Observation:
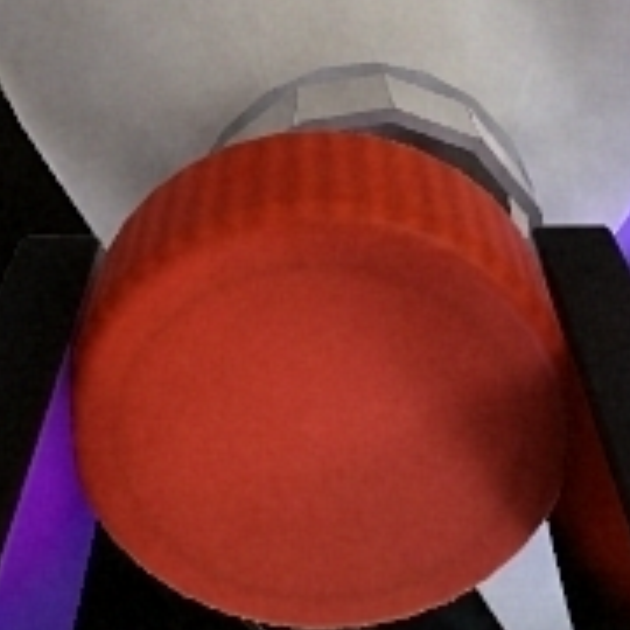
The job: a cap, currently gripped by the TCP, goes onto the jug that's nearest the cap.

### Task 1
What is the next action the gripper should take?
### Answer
Tilt the cap's rear end 2° to the right and 8° nearer to the camera, pivoting on its leading end. Move the cap 5.2 mm to the right. Then push it straight on.
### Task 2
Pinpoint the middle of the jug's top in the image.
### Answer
(372, 283)
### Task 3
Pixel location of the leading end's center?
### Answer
(319, 324)
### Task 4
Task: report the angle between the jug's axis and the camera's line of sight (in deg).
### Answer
30
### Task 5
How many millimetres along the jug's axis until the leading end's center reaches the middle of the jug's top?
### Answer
5.8 mm
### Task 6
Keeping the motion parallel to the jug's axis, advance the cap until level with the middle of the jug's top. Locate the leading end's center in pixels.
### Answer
(317, 289)
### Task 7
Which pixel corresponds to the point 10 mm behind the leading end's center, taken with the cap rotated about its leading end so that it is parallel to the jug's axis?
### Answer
(323, 396)
